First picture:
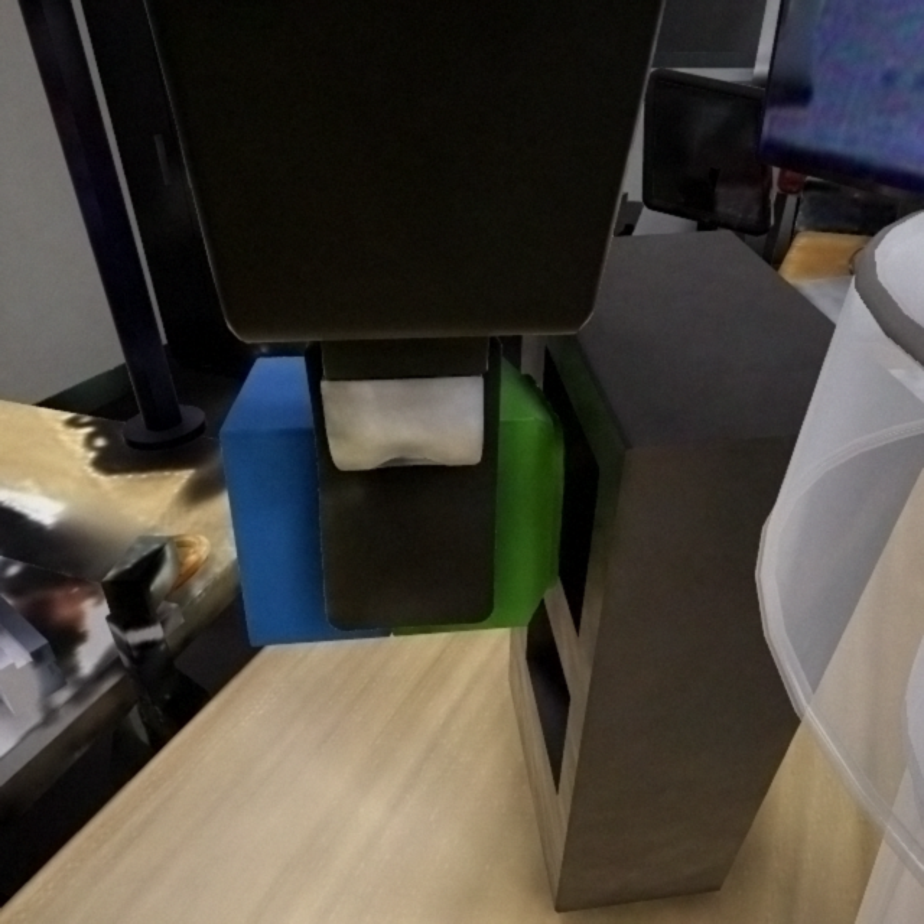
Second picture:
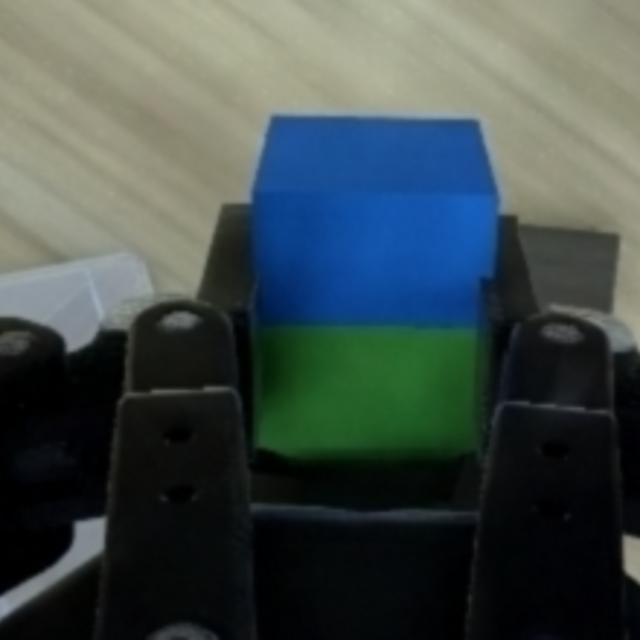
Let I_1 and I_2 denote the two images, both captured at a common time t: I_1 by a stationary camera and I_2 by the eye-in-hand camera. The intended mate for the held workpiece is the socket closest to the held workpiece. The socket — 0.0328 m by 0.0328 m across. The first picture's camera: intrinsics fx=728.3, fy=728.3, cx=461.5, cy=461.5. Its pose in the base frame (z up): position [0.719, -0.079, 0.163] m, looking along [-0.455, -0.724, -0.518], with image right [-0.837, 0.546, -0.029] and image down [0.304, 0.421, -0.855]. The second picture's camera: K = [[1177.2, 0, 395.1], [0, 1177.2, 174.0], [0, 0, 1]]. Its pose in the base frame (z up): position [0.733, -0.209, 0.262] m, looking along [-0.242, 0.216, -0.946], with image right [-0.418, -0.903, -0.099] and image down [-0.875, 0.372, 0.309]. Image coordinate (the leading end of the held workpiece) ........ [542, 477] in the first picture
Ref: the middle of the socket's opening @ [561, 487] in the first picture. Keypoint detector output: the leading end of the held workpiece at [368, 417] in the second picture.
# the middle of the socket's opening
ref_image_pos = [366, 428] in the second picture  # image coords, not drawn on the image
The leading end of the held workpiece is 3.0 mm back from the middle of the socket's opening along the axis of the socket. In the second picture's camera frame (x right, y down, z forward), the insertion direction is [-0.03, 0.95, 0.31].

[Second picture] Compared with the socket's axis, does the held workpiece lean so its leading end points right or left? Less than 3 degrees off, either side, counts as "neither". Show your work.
Leading end at [368, 417]
30 mm back along its center line: [373, 239]
If it were straight, that would be at [373, 235]
The difference has a component of 0.3 px right
At about 6.87 px/mm, that's 0.3 / 6.87 = 0.0 mm
Its tail end leans asin(0.0 / 30) = 0° that way
Answer: neither

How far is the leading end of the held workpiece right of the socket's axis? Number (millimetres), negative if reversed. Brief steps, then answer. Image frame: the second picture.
Leading end at [368, 417], socket at [366, 428]
Gap along the axis ≈ 3.0 mm
Pushed straight in, it lands at [368, 434]
Its miss has a component of 2.4 px right
Scale that way ≈ 6.43 px/mm
Offset = 2.4 / 6.43 = 0.4 mm
Answer: +0.4

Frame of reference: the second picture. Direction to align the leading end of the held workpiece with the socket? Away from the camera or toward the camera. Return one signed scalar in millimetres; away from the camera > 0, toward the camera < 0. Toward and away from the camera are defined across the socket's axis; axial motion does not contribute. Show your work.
The second picture: leading end at [368, 417], socket at [366, 428]
The first picture: leading end at [542, 477], socket at [561, 487]
Let g be the gap along the axis, d the offset away from the second picture's camera, and s the offset to the right in the second picture
s ≈ 0.4 mm
In the second picture it looks 1.6 mm out along the axis: 0.86 g + 0.51 d = 1.6
In the first picture it looks -1.8 mm across the axis (down is positive): 0.88 d - 0.47 s = -1.8
Solving: g = 2.9 mm, d = -1.8 mm
Answer: +1.8

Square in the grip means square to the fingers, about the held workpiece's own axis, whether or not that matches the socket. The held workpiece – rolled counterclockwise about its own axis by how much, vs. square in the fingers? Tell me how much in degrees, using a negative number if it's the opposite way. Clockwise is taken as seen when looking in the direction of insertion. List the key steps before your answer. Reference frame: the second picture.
Across its leading end, its midline runs from [281, 416] to [455, 418]
Square in the fingers, that would run from [281, 415] to [455, 419]
So it's rolled about 1° counterclockwise
Answer: +1

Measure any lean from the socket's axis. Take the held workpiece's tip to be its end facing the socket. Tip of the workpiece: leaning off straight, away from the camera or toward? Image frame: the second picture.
Away

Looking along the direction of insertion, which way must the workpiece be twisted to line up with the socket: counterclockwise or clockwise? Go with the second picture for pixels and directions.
clockwise

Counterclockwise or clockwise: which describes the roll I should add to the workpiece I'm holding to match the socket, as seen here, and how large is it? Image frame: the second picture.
Clockwise, 14°.

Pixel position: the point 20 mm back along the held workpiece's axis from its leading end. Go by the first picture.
[412, 483]

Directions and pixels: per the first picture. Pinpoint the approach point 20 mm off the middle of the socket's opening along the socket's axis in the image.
[433, 498]

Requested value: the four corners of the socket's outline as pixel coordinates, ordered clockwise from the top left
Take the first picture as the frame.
[545, 342], [600, 470], [578, 639], [535, 498]

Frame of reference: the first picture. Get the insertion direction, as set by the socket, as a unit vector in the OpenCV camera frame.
[0.99, -0.08, 0.08]

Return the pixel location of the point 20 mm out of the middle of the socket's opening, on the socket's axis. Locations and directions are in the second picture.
[368, 311]

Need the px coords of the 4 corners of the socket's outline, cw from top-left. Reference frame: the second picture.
[296, 367], [485, 392], [451, 502], [230, 468]

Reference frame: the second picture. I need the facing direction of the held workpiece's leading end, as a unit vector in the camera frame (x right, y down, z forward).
[-0.03, 0.94, 0.35]

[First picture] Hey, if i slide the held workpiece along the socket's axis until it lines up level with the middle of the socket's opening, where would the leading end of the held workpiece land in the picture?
[561, 475]

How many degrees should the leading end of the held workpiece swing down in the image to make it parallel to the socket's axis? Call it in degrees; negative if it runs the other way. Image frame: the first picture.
-2

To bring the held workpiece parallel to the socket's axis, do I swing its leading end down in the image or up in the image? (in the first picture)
up
